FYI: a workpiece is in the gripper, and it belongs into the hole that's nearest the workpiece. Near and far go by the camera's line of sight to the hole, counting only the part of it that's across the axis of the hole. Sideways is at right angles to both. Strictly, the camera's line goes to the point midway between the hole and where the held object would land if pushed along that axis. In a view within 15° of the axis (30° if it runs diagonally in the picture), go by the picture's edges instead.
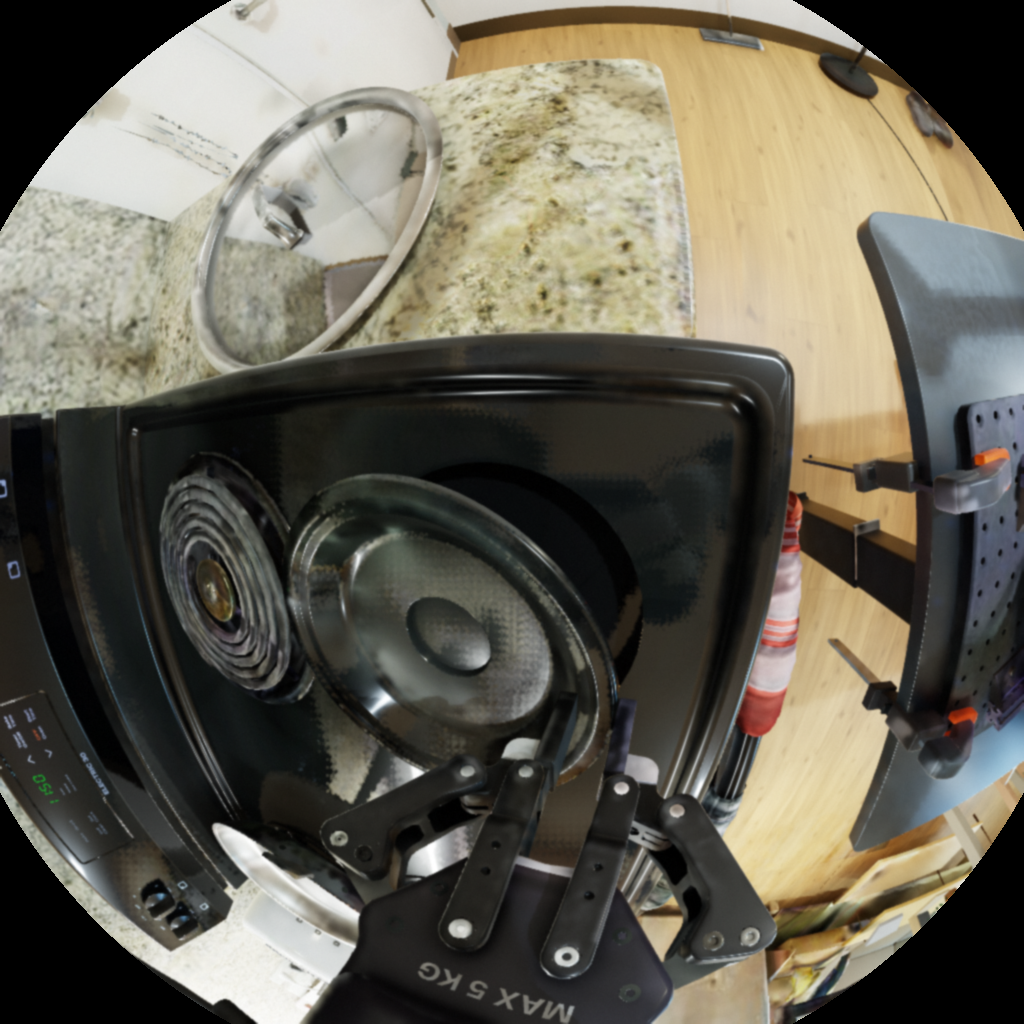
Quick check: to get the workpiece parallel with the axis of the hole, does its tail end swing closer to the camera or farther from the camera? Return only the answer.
closer

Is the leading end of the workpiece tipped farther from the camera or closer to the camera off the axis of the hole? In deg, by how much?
10° closer

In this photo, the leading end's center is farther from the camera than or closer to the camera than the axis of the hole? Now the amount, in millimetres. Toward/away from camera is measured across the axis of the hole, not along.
12.2 mm farther

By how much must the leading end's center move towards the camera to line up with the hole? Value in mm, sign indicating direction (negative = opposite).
12.2

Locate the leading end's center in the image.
(450, 634)

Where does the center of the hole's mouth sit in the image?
(486, 616)

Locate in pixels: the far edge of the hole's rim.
(416, 697)

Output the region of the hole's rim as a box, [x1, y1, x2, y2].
[360, 461, 641, 734]

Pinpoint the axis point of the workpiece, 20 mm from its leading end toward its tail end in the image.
(432, 655)

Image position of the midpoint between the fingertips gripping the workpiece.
(595, 711)

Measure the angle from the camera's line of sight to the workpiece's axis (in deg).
46

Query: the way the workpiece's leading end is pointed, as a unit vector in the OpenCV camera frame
[0.34, -0.31, 0.89]

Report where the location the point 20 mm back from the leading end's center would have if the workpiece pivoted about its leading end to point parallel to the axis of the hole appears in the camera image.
(434, 651)

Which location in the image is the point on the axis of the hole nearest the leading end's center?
(475, 630)

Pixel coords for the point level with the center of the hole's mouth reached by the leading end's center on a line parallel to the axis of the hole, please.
(462, 620)
